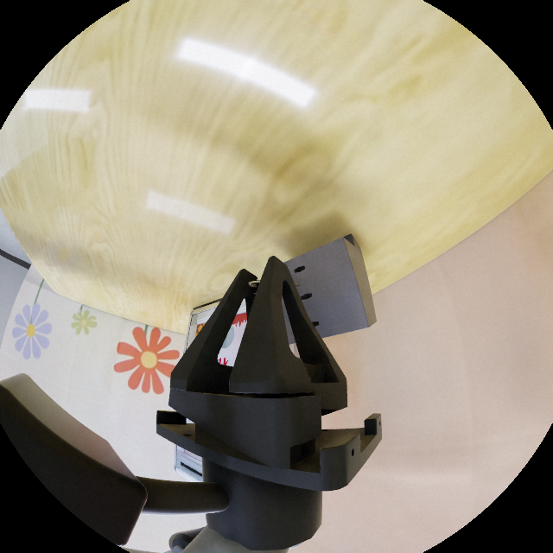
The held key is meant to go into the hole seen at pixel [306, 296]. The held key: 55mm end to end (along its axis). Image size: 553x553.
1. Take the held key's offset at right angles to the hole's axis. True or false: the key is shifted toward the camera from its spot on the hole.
False

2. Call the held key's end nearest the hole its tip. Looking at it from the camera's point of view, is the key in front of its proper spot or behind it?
behind

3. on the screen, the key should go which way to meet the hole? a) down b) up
a

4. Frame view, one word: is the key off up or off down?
up

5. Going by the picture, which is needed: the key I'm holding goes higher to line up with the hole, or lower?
lower

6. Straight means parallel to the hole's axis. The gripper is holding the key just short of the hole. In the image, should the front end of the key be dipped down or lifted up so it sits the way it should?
down

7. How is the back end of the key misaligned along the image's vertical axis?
Tilted down
